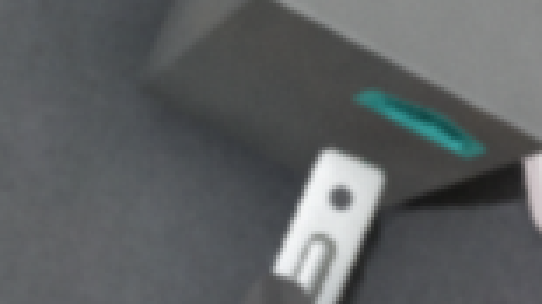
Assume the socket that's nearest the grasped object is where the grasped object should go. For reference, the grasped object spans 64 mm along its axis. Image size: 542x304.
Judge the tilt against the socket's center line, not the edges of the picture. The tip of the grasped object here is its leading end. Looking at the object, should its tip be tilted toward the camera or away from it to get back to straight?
away

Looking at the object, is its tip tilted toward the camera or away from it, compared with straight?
toward

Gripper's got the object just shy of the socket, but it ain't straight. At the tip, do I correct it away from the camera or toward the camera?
Away

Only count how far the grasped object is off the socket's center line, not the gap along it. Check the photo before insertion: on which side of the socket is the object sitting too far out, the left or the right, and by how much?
The left, 4.8 mm

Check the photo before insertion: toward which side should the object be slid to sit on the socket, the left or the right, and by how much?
The right, 4.8 mm

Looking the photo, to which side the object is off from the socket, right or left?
Left
